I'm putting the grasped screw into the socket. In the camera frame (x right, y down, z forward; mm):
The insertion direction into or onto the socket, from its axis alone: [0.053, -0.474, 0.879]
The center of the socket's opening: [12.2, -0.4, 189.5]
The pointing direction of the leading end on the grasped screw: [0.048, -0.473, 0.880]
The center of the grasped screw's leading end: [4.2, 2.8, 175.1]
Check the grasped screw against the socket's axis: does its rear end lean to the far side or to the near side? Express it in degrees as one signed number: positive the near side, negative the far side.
0

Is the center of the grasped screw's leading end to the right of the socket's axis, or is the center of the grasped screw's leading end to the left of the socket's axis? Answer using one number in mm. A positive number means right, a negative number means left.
-7.2

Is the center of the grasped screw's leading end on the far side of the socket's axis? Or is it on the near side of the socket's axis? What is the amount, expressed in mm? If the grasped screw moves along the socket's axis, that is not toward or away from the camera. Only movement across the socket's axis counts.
3.9 mm to the near side
